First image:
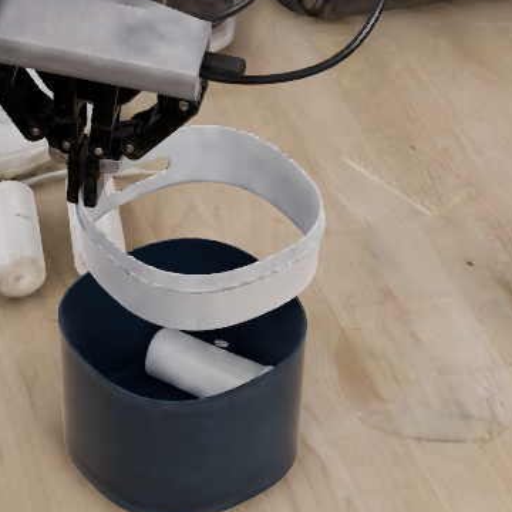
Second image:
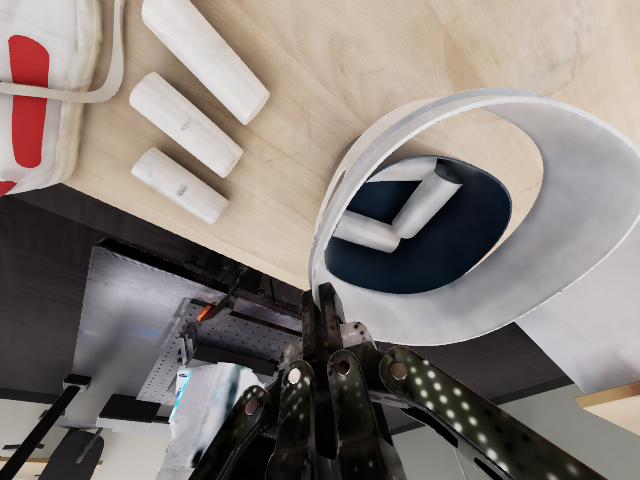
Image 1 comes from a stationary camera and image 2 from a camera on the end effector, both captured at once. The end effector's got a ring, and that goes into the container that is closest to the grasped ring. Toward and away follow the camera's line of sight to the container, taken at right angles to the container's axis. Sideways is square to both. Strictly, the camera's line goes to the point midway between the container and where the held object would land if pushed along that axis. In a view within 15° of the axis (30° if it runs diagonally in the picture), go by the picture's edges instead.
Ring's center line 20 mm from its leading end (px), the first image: (200, 226)
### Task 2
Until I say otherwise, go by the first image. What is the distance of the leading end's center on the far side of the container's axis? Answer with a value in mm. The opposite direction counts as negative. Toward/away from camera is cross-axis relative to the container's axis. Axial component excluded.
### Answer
+33.2
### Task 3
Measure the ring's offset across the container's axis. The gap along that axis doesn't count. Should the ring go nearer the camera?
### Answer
Yes
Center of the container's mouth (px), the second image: (410, 245)
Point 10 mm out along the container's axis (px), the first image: (182, 304)
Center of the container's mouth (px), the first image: (182, 318)
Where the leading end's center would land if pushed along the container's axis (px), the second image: (407, 209)
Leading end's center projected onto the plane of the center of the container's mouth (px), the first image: (198, 280)
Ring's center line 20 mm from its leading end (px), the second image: (434, 245)
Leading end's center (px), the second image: (419, 225)
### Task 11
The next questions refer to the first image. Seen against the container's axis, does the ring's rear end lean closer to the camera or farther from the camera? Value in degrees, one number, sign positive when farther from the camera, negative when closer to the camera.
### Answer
+1
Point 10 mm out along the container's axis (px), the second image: (415, 253)
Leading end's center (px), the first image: (199, 253)
